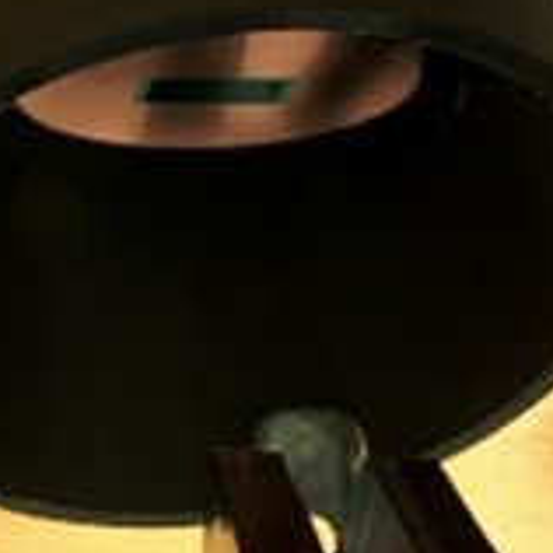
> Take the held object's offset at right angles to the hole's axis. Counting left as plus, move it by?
8 mm

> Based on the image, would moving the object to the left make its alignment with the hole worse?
No

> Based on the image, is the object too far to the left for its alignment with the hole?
No

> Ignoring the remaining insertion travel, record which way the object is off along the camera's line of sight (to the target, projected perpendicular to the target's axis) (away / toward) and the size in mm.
Toward, 3 mm

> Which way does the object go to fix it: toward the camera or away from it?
Away from the camera, 3 mm.
